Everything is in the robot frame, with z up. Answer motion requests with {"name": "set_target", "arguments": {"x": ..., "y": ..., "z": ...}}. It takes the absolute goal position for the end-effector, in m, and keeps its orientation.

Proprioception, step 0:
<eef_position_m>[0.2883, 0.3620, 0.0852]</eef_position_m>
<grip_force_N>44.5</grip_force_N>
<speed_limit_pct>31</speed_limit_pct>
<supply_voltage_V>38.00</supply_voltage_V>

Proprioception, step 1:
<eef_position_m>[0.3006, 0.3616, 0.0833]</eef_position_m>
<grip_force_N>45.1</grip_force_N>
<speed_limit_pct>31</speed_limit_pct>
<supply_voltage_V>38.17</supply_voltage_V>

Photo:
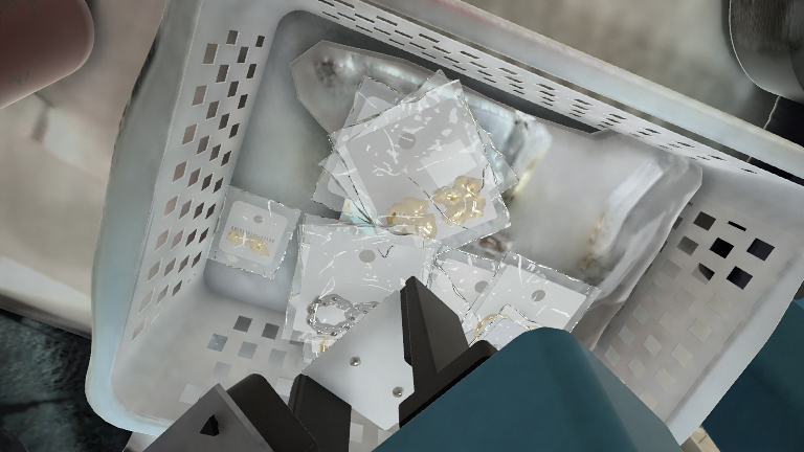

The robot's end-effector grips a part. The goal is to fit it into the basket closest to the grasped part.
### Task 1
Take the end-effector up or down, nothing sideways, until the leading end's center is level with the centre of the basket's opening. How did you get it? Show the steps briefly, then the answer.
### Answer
Now at [0.3006, 0.3616, 0.0833]
Move by [0.0000, 0.0000, -0.0143]
x: 0.3006 + 0.0000 = 0.3006
y: 0.3616 + 0.0000 = 0.3616
z: 0.0833 - 0.0143 = 0.0690
Answer: {"name": "set_target", "arguments": {"x": 0.3006, "y": 0.3616, "z": 0.0690}}

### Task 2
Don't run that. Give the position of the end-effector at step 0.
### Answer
[0.2883, 0.3620, 0.0852]

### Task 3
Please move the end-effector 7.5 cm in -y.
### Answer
{"name": "set_target", "arguments": {"x": 0.3006, "y": 0.2866, "z": 0.0833}}
